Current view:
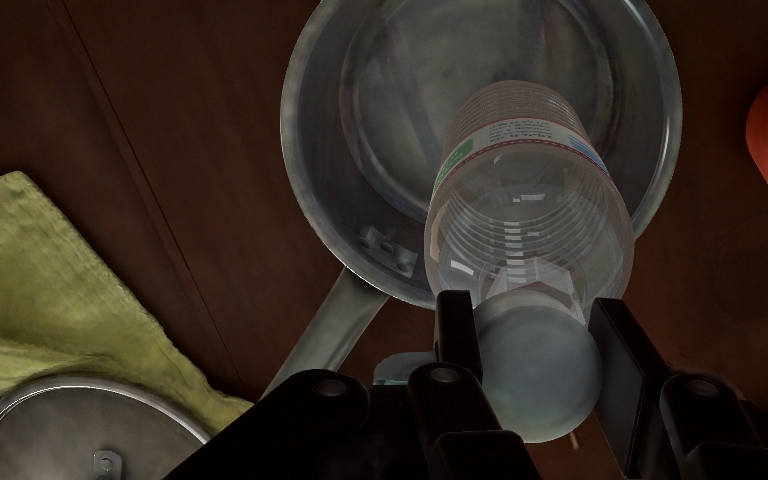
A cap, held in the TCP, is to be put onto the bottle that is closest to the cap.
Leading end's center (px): [519, 354]
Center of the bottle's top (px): [535, 320]
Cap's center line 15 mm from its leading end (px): [531, 374]
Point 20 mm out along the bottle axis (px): [540, 360]
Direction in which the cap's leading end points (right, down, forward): [0.01, -0.12, 0.99]
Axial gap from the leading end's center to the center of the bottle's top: 21.2 mm
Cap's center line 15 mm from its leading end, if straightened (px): [522, 389]
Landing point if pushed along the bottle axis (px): [516, 313]
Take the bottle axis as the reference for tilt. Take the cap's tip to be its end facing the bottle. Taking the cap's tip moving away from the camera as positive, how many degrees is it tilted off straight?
13°
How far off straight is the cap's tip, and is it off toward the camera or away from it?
13°, away from the camera
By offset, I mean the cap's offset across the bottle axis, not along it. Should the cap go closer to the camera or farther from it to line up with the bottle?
Farther
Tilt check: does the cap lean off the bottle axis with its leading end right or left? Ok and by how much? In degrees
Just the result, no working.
Left, 9°
